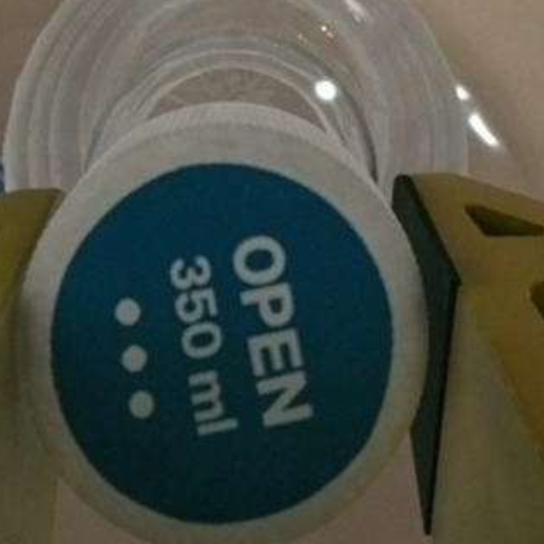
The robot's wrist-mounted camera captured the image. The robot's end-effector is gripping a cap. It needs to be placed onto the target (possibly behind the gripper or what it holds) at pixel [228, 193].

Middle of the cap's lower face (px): (226, 283)
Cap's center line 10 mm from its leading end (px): (224, 319)
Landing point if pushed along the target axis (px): (227, 275)
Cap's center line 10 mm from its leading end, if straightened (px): (222, 310)

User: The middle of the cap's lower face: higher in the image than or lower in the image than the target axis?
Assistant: Lower

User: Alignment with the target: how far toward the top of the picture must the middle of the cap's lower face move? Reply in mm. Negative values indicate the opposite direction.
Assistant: 7

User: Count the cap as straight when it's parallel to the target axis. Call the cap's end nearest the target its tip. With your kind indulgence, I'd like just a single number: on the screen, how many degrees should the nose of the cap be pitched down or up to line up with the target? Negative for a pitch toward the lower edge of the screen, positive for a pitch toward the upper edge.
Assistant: -3°

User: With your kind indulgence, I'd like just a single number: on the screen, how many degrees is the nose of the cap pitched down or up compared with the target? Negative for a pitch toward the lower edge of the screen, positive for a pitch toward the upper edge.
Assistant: +3°
